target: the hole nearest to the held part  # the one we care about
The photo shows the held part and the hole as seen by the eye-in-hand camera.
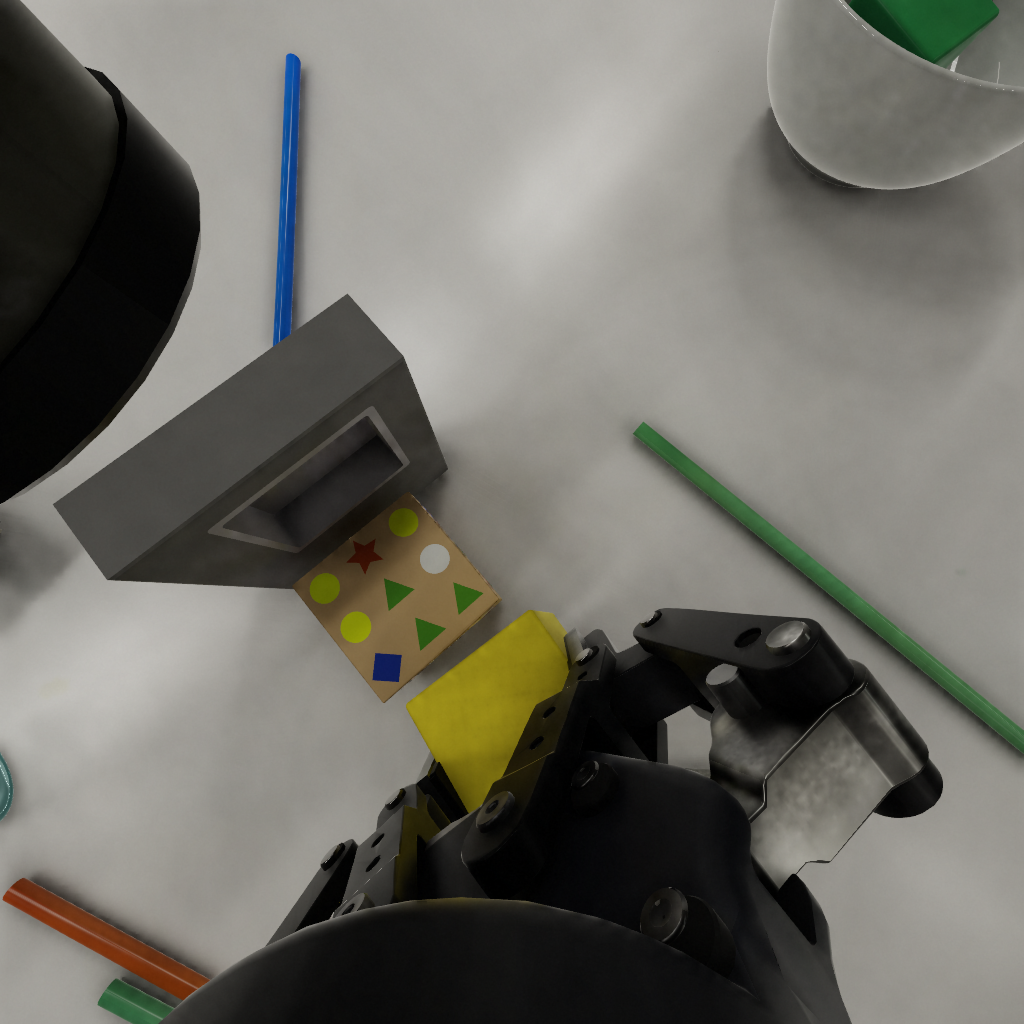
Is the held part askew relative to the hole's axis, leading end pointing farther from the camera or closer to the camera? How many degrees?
10 degrees farther
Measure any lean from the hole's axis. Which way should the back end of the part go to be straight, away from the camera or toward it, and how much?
Away from the camera, 10 degrees.
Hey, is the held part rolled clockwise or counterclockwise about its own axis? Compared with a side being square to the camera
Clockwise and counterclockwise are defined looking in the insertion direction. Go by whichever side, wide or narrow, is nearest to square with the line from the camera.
Counterclockwise
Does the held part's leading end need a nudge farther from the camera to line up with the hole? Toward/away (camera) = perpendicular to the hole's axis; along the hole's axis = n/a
No
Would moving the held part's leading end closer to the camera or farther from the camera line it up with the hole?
Closer
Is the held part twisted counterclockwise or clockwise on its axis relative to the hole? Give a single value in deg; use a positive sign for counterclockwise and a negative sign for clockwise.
+9
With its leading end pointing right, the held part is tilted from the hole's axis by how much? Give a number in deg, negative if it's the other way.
+7
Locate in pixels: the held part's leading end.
(487, 651)
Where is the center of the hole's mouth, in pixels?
(329, 490)
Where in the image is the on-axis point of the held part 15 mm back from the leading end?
(512, 688)
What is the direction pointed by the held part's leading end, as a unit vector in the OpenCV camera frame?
[-0.57, -0.76, 0.31]
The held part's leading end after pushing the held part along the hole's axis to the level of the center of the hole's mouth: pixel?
(356, 493)
